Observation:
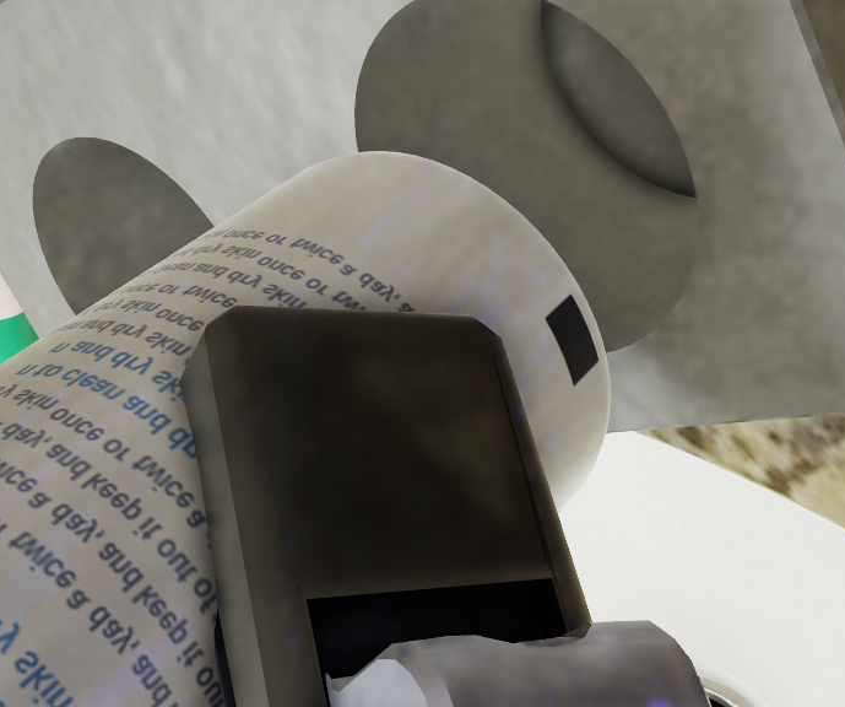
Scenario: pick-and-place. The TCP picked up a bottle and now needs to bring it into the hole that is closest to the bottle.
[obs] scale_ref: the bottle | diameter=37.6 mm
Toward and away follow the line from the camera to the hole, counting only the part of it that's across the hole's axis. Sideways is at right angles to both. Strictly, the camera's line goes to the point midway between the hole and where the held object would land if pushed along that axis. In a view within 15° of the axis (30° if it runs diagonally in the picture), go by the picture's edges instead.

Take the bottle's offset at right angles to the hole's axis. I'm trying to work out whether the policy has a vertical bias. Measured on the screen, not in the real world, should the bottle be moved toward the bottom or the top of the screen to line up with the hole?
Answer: Top

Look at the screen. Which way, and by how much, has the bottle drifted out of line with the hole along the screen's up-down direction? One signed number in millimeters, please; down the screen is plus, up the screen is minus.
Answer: +6 mm

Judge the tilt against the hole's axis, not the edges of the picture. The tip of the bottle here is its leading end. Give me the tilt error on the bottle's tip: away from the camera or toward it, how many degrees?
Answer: Away from the camera, 3°

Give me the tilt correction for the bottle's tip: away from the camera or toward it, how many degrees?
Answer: Toward the camera, 3°
